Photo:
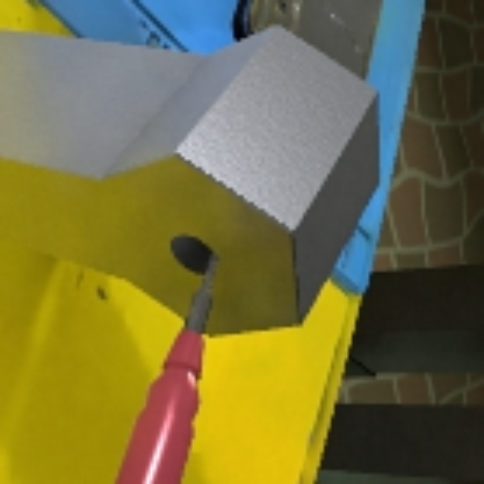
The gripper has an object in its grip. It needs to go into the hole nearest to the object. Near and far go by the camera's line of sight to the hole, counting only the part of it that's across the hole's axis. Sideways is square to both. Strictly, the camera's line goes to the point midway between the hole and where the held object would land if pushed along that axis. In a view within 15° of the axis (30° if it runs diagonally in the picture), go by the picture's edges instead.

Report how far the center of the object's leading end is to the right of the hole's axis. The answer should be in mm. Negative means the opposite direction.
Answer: 3.1
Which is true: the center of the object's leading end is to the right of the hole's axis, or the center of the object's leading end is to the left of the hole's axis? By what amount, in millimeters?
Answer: right, 3.1 mm
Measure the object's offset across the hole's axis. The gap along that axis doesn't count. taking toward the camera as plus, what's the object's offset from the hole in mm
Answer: +8.6 mm
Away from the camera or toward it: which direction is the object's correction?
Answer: Away from the camera.
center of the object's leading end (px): x=216, y=251
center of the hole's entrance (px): x=193, y=255
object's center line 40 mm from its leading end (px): x=161, y=437
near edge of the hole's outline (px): x=202, y=241
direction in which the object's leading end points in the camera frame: [0.25, -0.70, 0.67]
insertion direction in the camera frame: [0.48, -0.60, 0.64]
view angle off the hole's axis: 54 degrees
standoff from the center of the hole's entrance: 2.6 mm
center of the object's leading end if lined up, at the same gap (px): x=187, y=263
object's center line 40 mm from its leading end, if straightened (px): x=104, y=411
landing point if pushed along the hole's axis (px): x=222, y=242
